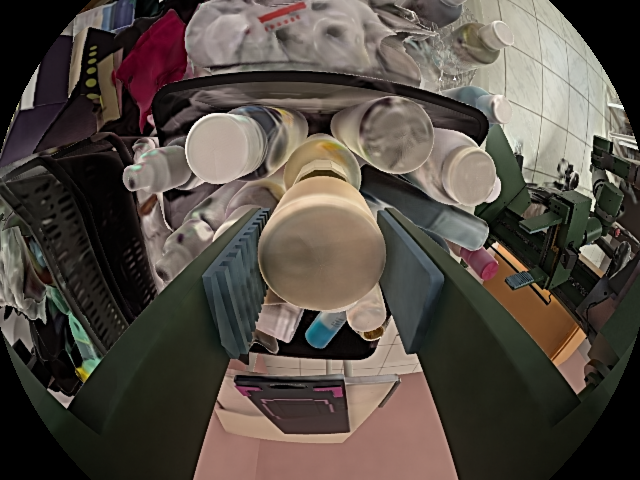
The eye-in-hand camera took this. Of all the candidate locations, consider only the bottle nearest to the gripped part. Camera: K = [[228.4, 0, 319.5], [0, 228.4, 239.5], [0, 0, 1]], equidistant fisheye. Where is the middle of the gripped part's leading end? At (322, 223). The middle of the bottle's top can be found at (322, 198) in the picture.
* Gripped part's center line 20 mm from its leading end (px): (323, 245)
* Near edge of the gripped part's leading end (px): (321, 175)
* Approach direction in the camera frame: [0.00, -0.47, 0.88]
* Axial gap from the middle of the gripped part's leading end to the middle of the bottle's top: 0.0272 m
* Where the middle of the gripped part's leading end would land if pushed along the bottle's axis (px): (322, 202)
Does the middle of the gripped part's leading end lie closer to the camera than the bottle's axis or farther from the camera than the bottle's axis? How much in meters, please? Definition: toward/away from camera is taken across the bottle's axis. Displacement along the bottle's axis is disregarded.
0.0021 m farther
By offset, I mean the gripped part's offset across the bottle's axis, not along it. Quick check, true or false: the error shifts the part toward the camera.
False
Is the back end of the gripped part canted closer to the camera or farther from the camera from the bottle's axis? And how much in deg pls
2° closer
